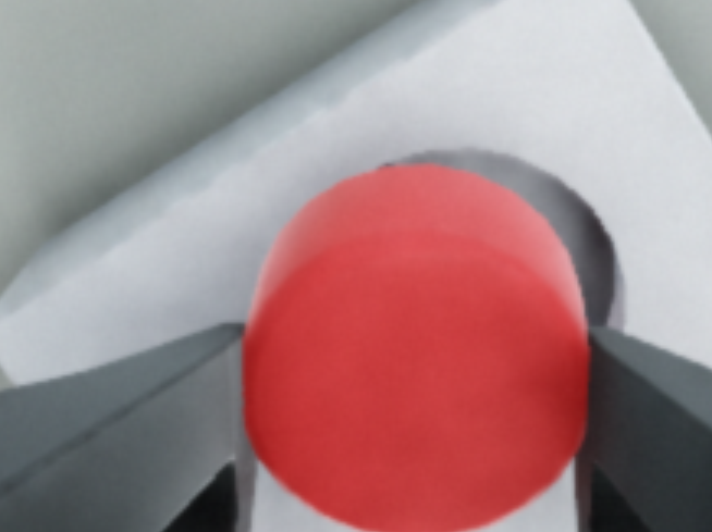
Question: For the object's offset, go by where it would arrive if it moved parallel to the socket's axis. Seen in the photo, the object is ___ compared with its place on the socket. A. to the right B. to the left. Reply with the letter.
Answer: B
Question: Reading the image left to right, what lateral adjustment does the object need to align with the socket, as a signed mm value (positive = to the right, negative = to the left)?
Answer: +3.9 mm
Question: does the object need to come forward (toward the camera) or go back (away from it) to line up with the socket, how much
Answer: back, 3.5 mm
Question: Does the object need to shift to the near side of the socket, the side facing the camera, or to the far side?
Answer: far
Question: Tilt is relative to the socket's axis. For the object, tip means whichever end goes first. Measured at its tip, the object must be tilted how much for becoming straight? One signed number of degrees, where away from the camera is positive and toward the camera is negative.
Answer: +6°
